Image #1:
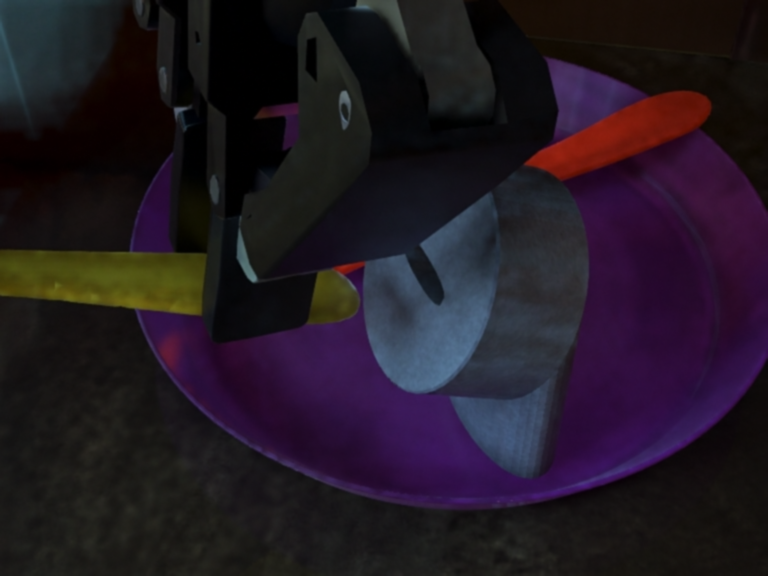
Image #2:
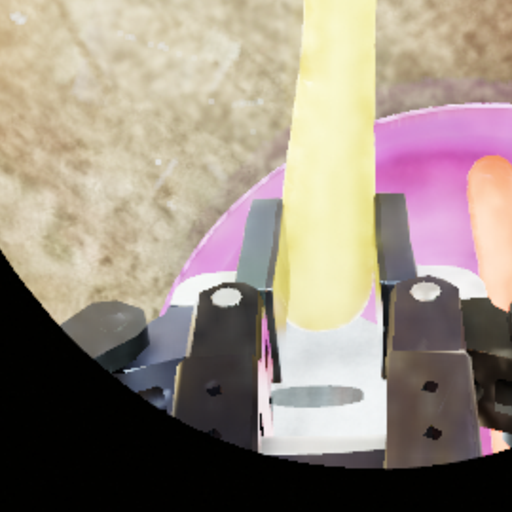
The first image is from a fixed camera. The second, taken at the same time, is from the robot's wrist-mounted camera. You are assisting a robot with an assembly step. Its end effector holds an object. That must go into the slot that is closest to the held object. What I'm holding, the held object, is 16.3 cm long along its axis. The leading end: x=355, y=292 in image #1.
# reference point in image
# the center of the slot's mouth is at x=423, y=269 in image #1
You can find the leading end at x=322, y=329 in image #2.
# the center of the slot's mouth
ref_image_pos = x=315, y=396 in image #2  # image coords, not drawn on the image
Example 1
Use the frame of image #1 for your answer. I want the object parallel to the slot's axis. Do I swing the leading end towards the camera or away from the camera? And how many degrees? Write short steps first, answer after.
If it were straight, the object would be seen about 61° from end-on
It's seen about 60° from end-on
Its back end leans 61 - 60 = 1° towards the camera, so its leading end points away from the camera
So: 1 deg towards

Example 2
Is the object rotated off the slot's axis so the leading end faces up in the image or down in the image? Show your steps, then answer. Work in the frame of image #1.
Leading end at x=355, y=292
50 mm back along its center line: x=147, y=285
If it were straight, that would be at x=147, y=265
The difference has a component of 19.2 px down in the image
At about 4.79 px/mm, that's 19.2 / 4.79 = 4.0 mm
Its back end leans asin(4.0 / 50) = 5° that way, so its leading end points up in the image
So: Up

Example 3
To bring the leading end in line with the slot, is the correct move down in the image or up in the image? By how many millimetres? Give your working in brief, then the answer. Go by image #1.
Leading end at x=355, y=292, slot at x=423, y=269
Gap along the axis ≈ 13.2 mm
Pushed straight in, it lands at x=403, y=298
Its miss has a component of 30.8 px down in the image
Scale that way ≈ 4.24 px/mm
Offset = 30.8 / 4.24 = 7.3 mm
So: 7.3 mm up

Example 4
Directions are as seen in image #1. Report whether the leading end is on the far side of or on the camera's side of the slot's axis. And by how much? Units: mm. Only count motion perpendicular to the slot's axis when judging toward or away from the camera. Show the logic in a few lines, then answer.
Image #1: leading end at x=355, y=292, slot at x=423, y=269
Image #2: leading end at x=322, y=329, slot at x=315, y=396
Let g be the gap along the axis, d the offset away from image #1's camera, and s the offset downward in image #1
s ≈ 7.3 mm
In image #1 it looks 14.8 mm out along the axis: 0.85 g + 0.53 d - 0.01 s = 14.8
In image #2 it looks -0.3 mm across the axis (right is positive): 0.7 d - 0.71 s = -0.3
Solving: g = 13.1 mm, d = 7.0 mm
So: 7.0 mm to the far side
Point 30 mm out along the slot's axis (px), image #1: x=308, y=253
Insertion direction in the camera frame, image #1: [0.86, 0.11, 0.50]
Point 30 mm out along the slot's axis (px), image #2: x=325, y=316
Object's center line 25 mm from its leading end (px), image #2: x=323, y=252
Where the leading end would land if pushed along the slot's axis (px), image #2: x=318, y=363

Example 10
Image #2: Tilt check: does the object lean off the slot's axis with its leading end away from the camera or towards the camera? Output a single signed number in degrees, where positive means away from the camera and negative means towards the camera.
-2

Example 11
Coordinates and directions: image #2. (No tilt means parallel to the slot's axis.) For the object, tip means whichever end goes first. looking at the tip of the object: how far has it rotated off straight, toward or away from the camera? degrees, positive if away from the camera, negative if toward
-2°
